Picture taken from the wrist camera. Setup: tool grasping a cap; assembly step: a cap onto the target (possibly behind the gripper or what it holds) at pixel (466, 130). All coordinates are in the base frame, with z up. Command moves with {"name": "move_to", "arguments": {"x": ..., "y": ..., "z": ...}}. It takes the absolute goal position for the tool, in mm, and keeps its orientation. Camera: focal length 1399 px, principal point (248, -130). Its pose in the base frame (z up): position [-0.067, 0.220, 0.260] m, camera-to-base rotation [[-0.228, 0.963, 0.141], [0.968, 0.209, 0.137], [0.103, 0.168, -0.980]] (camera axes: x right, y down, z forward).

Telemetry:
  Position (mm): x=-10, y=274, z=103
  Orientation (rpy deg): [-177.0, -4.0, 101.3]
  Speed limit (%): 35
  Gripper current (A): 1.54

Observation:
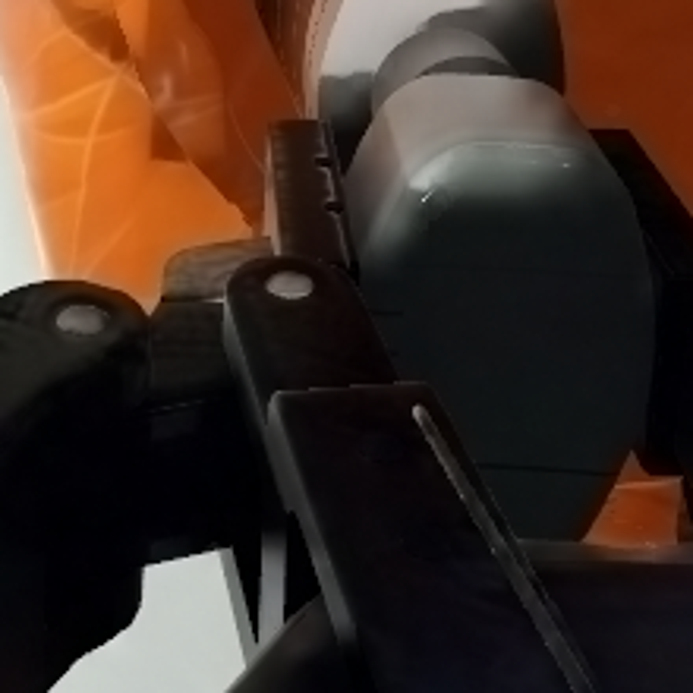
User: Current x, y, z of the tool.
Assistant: x=-10, y=274, z=103
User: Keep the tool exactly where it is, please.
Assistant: {"name": "move_to", "arguments": {"x": -10, "y": 274, "z": 103}}
